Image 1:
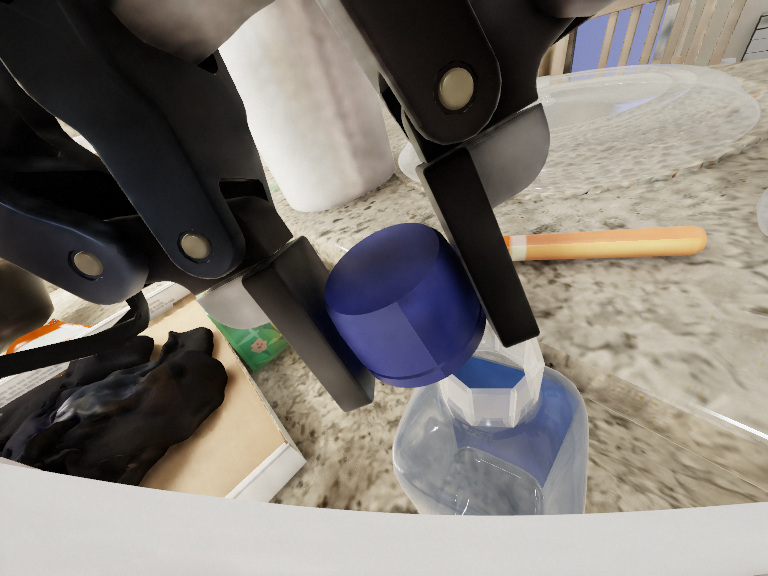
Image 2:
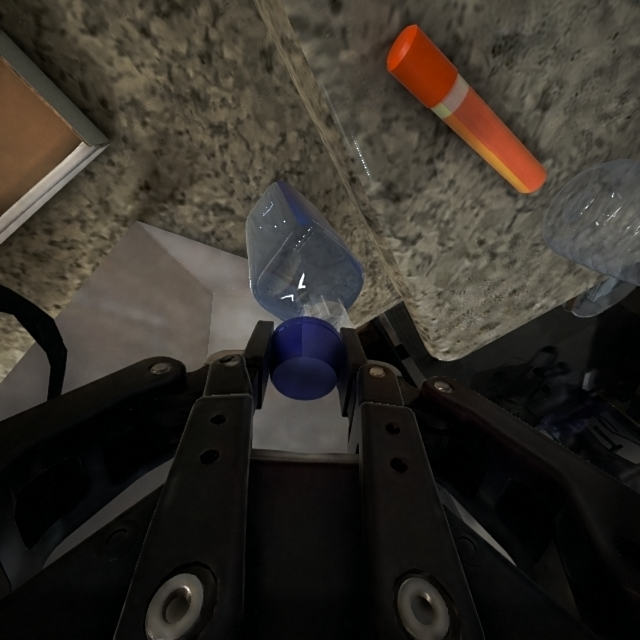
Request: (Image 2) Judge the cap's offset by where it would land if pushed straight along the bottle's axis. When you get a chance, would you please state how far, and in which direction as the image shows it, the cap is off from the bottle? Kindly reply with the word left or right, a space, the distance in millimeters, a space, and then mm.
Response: left 12 mm

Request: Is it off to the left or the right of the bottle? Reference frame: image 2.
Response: left

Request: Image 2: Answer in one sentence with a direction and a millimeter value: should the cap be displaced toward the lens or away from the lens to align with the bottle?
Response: It should be displaced 9 mm away from the lens.

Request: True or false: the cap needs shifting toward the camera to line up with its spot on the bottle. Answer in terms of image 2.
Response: False

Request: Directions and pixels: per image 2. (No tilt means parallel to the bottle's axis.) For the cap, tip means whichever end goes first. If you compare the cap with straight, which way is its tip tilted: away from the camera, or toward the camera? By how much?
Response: Away from the camera, 4.7 degrees

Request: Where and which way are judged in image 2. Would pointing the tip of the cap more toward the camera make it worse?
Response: No

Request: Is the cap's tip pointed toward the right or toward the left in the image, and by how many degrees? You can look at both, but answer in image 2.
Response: Toward the right, 11.5°

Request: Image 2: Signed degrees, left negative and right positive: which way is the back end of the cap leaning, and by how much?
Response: -11.5°

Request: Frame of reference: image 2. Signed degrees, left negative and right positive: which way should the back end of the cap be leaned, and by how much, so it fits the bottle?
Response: +11.5°
